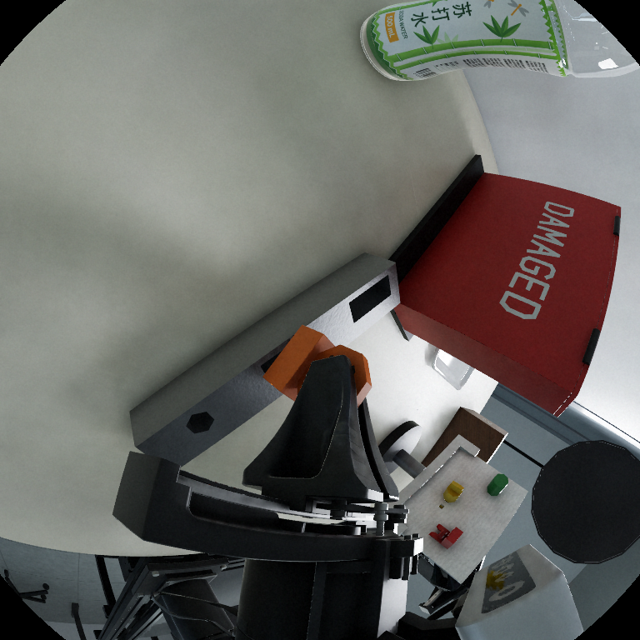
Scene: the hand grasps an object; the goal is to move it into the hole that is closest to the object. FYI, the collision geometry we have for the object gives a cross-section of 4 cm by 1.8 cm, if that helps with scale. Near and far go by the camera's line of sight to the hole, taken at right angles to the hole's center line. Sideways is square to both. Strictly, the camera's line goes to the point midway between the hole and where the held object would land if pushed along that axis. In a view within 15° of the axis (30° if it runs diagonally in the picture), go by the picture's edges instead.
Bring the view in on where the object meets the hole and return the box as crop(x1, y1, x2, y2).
crop(200, 270, 390, 460)
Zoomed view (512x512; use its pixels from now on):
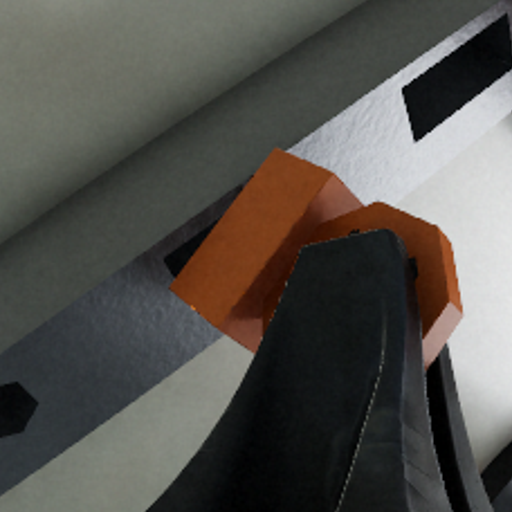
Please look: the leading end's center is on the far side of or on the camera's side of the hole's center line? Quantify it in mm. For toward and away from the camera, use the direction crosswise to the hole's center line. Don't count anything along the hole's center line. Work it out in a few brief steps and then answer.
Leading end at (245, 236), hole at (247, 234)
Gap along the axis ≈ 4.6 mm
Pushed straight in, it lands at (235, 227)
Its miss has a component of 14.7 px towards the camera
Scale that way ≈ 3.03 px/mm
Offset = 14.7 / 3.03 = 4.9 mm
=> camera's side, 4.9 mm
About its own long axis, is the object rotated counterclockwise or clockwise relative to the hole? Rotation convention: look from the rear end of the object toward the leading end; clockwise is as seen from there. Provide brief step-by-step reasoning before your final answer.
Across its leading end, its midline runs from (193, 306) to (296, 168)
Matched to the hole, that would run from (179, 291) to (307, 184)
So it's rolled about 16° counterclockwise
=> counterclockwise
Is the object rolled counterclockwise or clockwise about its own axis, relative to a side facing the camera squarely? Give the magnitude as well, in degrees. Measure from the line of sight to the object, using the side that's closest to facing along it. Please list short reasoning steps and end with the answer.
Across its leading end, its midline runs from (193, 306) to (296, 168)
Square to the camera, that would run from (199, 310) to (290, 163)
So it's rolled about 7° clockwise
=> clockwise, 7°
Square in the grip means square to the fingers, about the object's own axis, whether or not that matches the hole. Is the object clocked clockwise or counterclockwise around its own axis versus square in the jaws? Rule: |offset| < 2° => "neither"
neither
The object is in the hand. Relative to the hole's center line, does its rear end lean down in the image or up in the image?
up
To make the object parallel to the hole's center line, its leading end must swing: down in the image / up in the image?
up
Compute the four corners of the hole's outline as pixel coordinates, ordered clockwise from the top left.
(162, 259), (303, 158), (324, 212), (193, 309)
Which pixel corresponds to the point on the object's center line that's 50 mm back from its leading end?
(395, 326)
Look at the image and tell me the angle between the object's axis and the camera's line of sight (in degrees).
40°
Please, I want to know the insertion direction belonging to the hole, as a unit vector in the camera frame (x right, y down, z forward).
[-0.59, -0.39, 0.71]
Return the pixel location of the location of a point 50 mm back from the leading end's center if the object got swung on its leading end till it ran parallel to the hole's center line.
(383, 363)
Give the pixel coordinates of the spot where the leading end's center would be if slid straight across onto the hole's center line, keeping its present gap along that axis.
(258, 244)
